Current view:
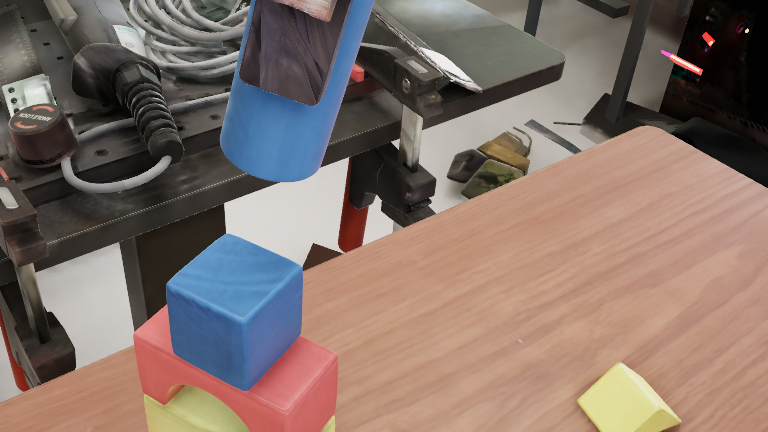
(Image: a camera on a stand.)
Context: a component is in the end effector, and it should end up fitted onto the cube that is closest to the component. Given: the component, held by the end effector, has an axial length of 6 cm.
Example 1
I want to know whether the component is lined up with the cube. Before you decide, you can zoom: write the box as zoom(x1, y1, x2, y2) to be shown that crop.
zoom(30, 70, 380, 420)
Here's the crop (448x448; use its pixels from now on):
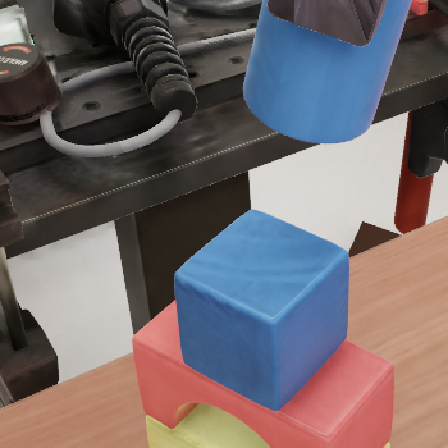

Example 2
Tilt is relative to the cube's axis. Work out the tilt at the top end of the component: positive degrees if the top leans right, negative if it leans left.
+12°

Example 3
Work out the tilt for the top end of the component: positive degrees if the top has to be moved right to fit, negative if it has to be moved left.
-12°

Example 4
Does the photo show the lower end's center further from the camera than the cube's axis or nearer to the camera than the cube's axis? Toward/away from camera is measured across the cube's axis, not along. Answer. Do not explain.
Further

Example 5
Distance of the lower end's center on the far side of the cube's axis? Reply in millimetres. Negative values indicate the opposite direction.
17.7

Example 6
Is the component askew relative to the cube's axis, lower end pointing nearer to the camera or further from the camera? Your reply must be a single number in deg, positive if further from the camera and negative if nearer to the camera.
3

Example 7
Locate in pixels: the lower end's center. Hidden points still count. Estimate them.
(308, 103)

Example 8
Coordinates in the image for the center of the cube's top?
(262, 259)

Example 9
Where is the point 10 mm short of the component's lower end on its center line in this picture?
(317, 67)

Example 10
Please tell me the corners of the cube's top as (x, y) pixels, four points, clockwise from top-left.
(168, 272), (251, 203), (352, 248), (275, 324)

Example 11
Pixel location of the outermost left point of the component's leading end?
(241, 93)

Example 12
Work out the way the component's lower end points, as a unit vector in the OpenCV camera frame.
[-0.29, 0.75, 0.60]

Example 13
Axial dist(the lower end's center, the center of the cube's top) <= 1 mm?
No

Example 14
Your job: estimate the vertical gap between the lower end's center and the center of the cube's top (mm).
30.8

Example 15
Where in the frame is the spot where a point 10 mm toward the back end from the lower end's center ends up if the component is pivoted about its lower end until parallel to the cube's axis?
(308, 65)

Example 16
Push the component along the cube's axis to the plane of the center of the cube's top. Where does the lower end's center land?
(310, 209)
